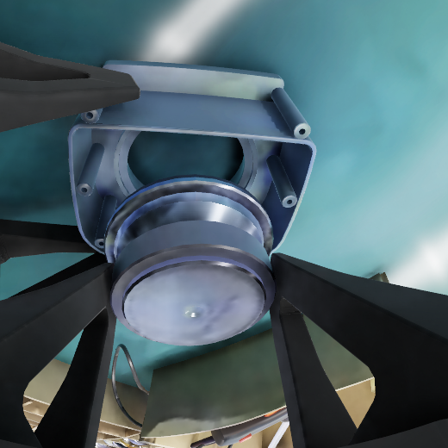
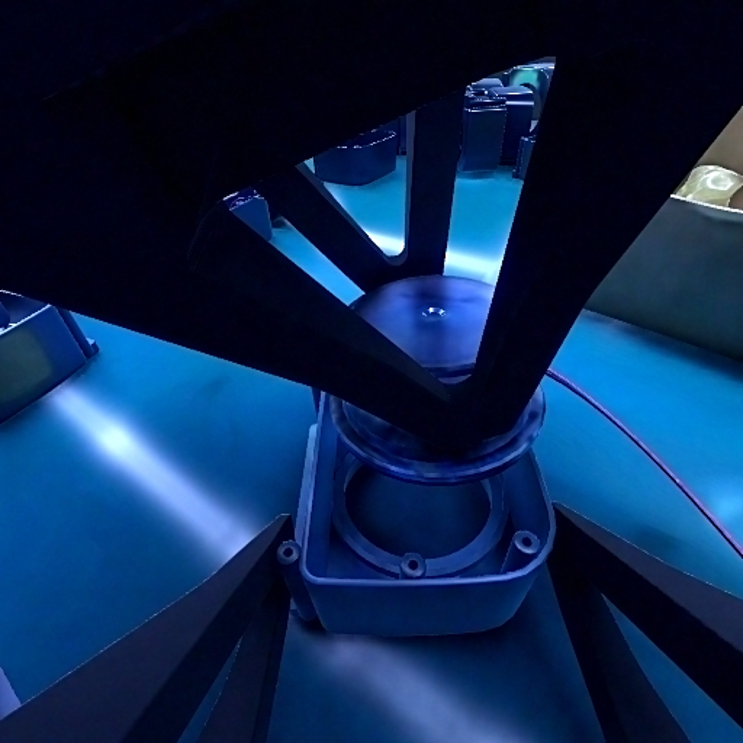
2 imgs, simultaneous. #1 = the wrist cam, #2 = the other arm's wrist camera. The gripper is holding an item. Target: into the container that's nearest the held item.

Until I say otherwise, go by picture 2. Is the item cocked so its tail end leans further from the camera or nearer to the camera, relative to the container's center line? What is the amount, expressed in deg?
Further, 1°

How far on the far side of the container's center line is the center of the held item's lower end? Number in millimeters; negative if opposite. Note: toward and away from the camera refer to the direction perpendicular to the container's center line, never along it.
0.5

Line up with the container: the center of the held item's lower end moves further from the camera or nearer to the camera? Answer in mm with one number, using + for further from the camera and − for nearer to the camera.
-0.5
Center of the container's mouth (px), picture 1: [188, 207]
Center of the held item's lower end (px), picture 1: [188, 243]
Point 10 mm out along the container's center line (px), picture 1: [189, 227]
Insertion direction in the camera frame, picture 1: [0.00, -0.62, 0.79]
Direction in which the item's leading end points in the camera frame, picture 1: [-0.03, -0.58, 0.81]
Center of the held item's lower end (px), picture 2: [433, 400]
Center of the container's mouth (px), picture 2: [420, 437]
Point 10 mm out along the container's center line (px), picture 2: [421, 413]
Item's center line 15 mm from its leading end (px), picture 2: [433, 354]
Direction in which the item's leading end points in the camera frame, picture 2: [0.09, 0.77, 0.63]
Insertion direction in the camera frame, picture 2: [0.05, 0.76, 0.65]
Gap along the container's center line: 14.4 mm
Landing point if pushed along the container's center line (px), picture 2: [430, 437]
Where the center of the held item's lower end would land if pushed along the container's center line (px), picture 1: [187, 213]
